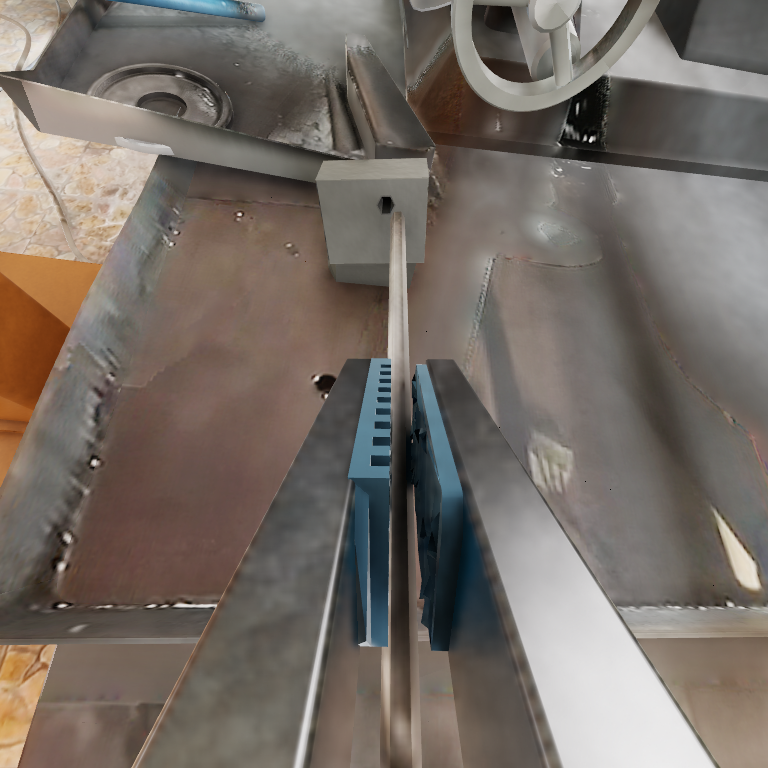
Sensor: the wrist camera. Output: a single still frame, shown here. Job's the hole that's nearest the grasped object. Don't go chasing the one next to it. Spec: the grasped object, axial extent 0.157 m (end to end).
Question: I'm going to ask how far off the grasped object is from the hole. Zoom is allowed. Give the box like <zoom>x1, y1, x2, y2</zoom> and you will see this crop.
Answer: <zoom>340, 160, 440, 260</zoom>
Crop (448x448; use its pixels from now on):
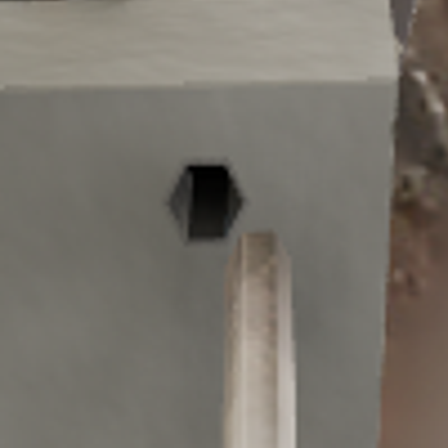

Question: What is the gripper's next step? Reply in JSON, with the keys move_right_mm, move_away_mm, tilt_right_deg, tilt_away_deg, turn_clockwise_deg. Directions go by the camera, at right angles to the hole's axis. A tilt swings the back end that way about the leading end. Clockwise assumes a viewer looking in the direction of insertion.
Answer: {"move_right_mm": -5.0, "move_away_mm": 1.1, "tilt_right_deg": -1, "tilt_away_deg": -1, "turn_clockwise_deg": 0}

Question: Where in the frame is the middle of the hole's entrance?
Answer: (205, 202)

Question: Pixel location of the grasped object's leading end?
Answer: (258, 260)

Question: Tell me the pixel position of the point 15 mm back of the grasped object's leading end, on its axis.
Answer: (258, 349)

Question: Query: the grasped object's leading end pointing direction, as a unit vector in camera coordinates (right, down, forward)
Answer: [0.02, -0.78, 0.63]

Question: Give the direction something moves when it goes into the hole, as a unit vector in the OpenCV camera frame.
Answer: [0.04, -0.76, 0.65]

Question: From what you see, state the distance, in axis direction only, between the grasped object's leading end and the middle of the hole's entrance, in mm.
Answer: 14

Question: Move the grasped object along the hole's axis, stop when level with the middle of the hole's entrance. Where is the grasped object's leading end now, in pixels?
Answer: (260, 194)

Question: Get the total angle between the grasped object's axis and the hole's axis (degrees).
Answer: 2
